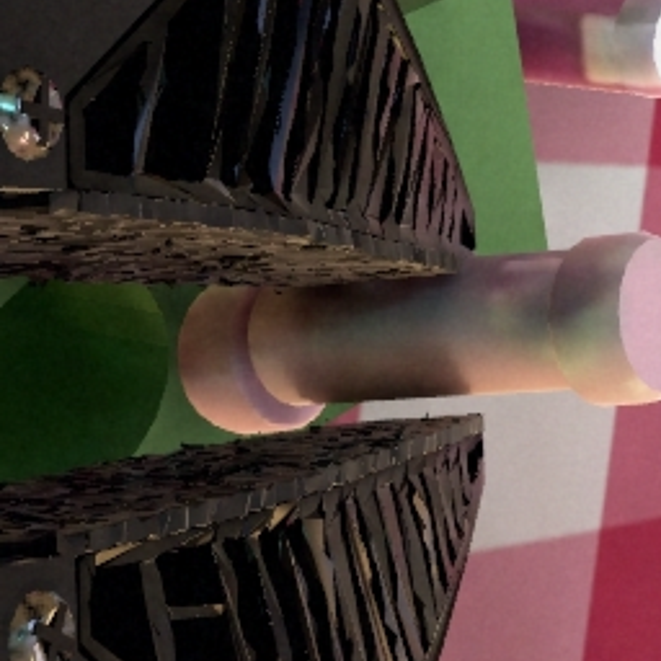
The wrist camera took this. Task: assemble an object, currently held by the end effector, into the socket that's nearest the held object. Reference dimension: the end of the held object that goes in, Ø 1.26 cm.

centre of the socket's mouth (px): (72, 379)
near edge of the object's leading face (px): (170, 340)
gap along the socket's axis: 4 mm
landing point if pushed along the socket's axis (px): (193, 346)

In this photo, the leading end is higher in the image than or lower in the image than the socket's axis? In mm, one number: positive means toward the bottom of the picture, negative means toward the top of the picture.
-4

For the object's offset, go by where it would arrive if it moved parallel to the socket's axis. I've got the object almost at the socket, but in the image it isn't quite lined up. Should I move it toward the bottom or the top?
bottom

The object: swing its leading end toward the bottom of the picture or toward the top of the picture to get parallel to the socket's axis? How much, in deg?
up, 13°

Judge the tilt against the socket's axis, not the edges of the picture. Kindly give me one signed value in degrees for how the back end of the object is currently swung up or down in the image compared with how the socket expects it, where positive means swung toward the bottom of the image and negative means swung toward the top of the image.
-13°

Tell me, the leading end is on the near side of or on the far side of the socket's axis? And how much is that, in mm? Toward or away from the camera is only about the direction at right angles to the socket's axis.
far side, 10 mm
